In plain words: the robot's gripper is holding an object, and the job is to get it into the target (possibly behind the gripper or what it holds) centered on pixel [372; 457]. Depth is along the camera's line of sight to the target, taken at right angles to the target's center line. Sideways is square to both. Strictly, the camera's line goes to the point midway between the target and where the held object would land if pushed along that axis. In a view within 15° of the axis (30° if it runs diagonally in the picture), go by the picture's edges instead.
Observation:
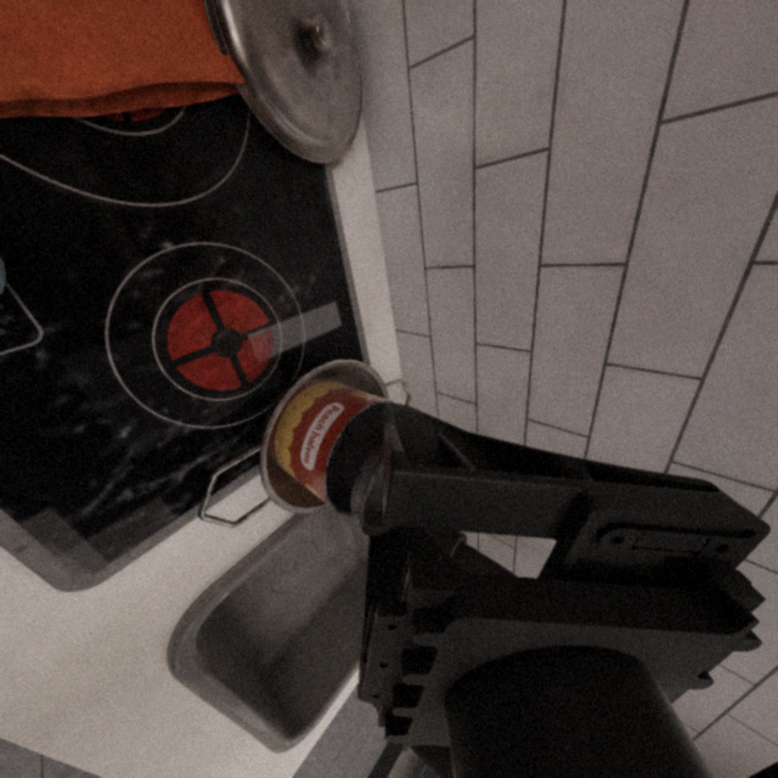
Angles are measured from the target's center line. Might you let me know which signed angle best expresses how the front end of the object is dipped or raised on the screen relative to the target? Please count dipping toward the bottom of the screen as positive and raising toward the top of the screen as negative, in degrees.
-5°
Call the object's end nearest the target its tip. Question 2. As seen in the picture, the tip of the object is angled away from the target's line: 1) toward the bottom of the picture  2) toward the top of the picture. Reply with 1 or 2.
2
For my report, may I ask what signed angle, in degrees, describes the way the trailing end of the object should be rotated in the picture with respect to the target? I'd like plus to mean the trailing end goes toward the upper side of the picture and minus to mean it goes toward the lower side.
+5°
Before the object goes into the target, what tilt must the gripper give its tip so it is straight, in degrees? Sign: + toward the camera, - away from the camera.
-7°
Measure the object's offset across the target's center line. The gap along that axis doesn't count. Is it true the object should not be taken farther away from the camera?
Yes
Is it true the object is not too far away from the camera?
No
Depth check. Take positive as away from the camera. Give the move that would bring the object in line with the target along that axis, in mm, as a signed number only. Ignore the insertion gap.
-7.1
